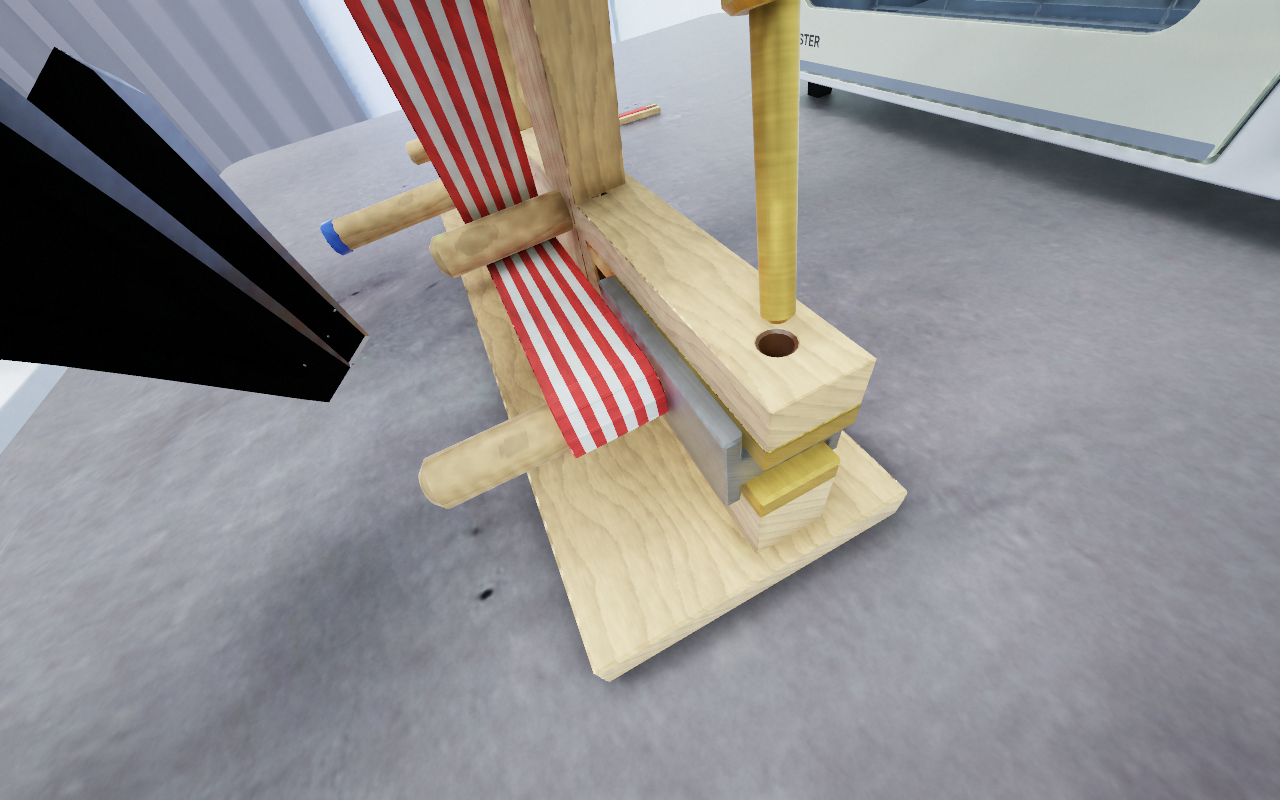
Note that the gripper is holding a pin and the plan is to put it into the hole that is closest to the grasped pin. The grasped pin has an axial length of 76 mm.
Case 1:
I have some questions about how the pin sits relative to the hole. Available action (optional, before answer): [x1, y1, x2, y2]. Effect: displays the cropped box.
[630, 160, 900, 430]
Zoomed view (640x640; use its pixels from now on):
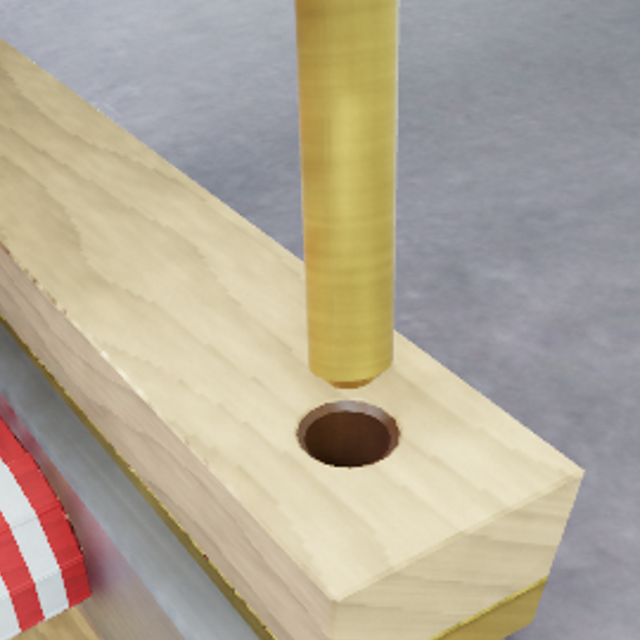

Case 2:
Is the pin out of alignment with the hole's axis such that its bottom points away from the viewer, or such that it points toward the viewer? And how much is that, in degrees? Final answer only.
Toward, 13°

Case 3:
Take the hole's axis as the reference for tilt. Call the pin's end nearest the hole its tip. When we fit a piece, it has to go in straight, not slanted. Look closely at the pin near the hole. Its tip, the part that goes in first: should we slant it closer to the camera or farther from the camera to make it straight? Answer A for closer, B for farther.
B

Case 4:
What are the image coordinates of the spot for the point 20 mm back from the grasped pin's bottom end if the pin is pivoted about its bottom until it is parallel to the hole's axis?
[375, 118]

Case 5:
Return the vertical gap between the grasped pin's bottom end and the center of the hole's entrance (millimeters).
5.3 mm

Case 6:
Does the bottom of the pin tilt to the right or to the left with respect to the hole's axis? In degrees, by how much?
Right, 5°

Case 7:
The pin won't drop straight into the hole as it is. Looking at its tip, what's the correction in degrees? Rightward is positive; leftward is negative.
-5°

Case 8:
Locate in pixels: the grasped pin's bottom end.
[350, 379]

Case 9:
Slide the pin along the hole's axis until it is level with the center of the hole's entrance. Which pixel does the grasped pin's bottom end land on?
[345, 431]

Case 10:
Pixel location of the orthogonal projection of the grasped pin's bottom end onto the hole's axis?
[352, 379]

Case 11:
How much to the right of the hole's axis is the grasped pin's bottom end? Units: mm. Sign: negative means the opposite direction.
-0.2

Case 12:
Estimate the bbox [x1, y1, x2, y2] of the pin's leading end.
[308, 361, 392, 398]

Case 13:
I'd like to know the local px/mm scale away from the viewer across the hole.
8.7

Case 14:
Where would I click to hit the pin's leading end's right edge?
[393, 377]

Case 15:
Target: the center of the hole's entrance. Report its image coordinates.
[347, 431]
